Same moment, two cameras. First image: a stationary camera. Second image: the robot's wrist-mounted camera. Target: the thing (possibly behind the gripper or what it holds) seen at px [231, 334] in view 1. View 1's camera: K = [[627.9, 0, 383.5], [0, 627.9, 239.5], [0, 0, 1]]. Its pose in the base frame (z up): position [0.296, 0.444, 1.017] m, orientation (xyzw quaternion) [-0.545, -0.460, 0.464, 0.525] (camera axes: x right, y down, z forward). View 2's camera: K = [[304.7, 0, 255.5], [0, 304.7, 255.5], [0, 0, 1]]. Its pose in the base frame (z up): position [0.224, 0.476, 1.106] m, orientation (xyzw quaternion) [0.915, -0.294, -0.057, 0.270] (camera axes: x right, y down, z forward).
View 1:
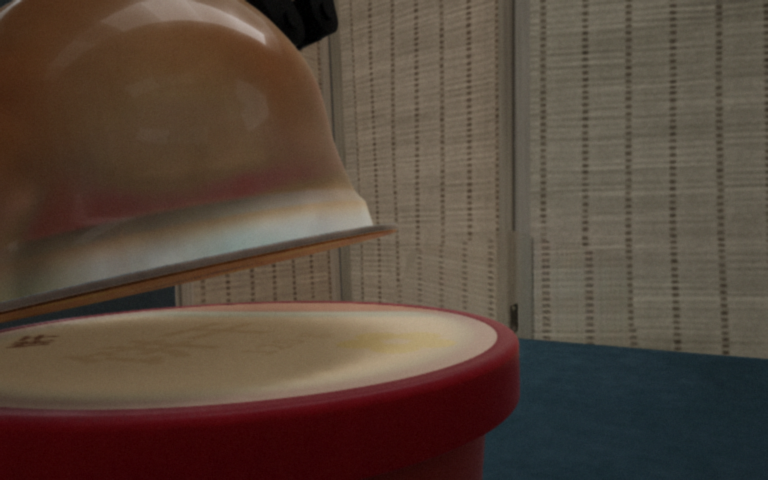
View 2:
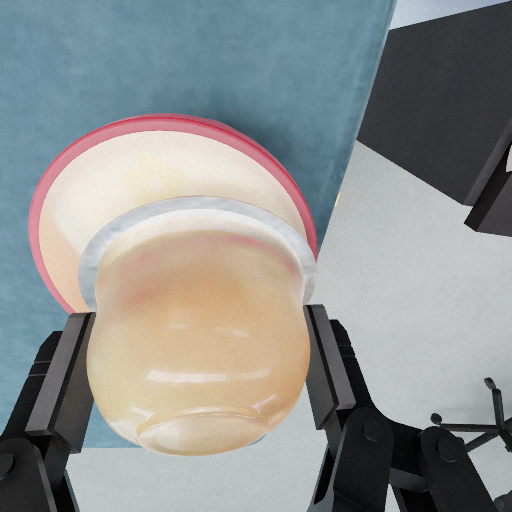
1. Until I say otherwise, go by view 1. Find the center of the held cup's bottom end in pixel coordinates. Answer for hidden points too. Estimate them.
[162, 285]

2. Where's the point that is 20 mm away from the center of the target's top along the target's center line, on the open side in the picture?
[228, 239]

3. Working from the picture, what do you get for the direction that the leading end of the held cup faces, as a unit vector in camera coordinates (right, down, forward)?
[0.22, 0.97, -0.01]

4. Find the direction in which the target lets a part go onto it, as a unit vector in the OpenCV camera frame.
[0.02, 1.00, 0.02]

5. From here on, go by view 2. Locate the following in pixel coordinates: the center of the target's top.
[180, 268]

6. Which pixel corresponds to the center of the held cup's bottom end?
[206, 297]

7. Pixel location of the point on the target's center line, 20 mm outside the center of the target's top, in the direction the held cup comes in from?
[171, 298]

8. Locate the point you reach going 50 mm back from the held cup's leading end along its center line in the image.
[206, 428]

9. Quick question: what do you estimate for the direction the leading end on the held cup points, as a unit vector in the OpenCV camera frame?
[-0.11, -0.68, 0.73]

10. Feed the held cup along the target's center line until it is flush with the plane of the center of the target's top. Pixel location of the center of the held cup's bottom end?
[208, 280]

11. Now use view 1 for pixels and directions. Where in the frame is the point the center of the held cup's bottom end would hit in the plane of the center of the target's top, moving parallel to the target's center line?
[164, 341]

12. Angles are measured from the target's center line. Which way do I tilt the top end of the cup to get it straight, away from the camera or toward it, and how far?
Toward the camera, 5 degrees

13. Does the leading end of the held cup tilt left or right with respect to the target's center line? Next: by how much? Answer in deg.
right, 11°
